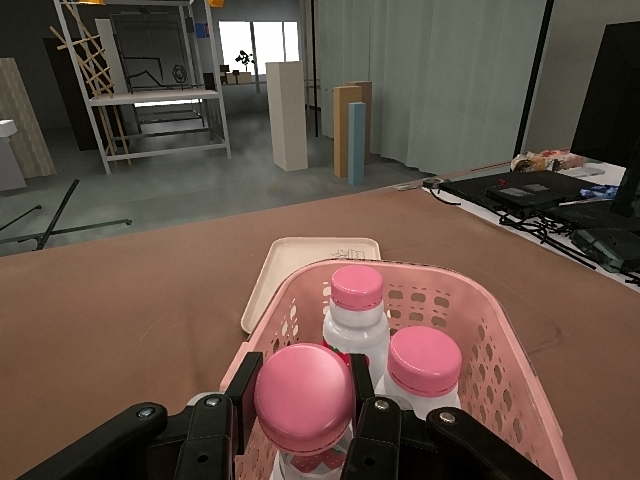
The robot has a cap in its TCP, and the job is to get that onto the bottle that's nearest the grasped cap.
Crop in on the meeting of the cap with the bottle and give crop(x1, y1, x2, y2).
crop(190, 280, 390, 480)
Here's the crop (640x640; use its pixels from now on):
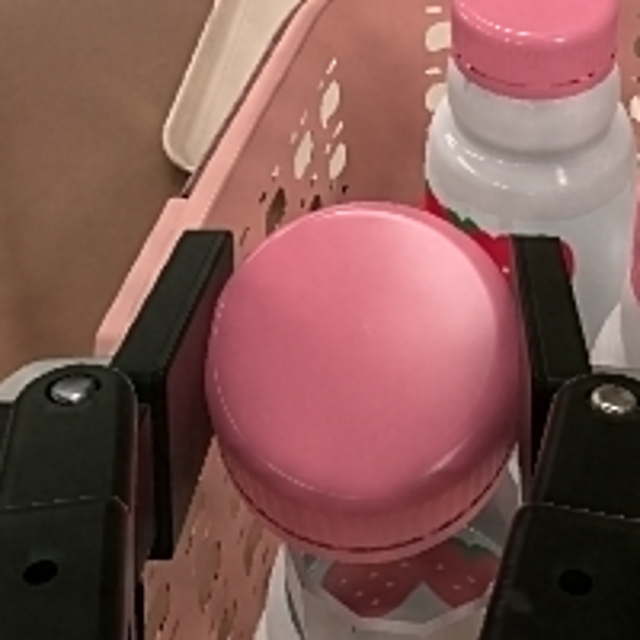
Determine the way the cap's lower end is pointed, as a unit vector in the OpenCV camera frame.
[0.01, 0.76, 0.65]
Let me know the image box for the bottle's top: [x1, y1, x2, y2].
[281, 398, 528, 632]
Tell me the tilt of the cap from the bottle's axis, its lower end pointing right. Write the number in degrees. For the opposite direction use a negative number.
0
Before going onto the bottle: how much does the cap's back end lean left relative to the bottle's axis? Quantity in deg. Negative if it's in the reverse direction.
0
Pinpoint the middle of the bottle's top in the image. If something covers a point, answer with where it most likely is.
(405, 504)
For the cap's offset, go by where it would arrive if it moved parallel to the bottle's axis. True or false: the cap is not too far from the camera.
False
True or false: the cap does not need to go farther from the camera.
True
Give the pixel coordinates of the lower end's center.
(368, 394)
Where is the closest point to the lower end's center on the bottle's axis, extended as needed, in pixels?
(400, 408)
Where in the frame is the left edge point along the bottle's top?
(280, 516)
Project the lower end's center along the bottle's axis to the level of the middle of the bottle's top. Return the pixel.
(375, 490)
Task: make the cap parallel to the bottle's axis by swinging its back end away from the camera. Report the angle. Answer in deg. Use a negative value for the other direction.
14
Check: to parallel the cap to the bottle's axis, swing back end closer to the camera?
no
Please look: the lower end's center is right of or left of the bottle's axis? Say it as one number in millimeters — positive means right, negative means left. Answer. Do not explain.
-4
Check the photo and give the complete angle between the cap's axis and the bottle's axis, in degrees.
14
